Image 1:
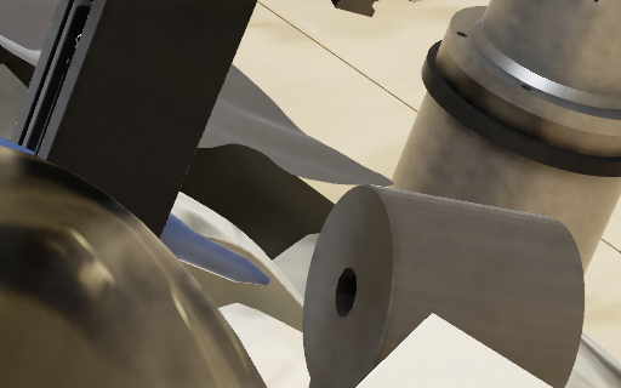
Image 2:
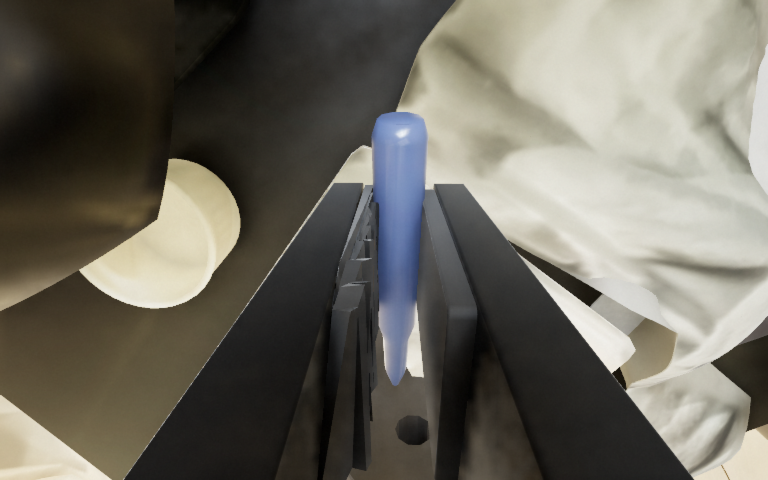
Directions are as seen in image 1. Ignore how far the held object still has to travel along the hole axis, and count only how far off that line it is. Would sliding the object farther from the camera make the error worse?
No
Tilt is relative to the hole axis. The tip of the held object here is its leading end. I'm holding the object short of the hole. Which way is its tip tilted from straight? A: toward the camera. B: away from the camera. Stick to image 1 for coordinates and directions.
B
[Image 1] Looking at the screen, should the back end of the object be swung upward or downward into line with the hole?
downward
